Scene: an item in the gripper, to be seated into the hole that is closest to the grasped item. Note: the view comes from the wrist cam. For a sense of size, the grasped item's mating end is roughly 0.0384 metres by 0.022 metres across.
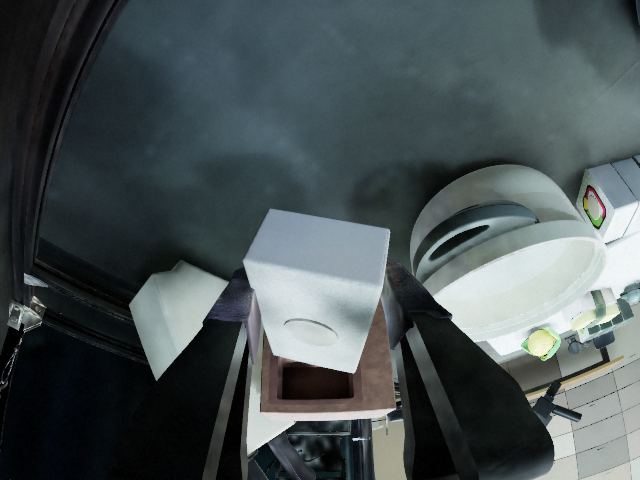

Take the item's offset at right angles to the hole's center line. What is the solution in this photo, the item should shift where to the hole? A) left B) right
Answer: A
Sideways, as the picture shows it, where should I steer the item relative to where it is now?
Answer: Further left
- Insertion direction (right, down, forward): [0.00, 0.61, 0.79]
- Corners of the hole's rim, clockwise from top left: (278, 356), (351, 355), (354, 398), (277, 399)
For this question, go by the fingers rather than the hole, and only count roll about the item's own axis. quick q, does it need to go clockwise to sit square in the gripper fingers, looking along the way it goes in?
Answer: no
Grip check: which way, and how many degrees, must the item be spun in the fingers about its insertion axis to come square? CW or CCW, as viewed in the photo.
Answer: CCW 15.0°
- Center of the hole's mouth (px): (315, 377)
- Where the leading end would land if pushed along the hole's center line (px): (318, 361)
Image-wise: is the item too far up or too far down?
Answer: Too far up
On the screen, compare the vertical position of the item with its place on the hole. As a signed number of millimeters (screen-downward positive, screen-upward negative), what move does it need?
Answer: +9.2 mm
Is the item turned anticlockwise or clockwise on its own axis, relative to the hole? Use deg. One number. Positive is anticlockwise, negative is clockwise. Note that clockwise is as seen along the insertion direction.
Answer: -15.0
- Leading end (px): (318, 343)
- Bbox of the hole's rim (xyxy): [277, 355, 354, 399]
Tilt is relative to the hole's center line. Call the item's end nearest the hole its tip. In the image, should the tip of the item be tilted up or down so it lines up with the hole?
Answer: up
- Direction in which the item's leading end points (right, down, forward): [0.00, 0.66, 0.75]
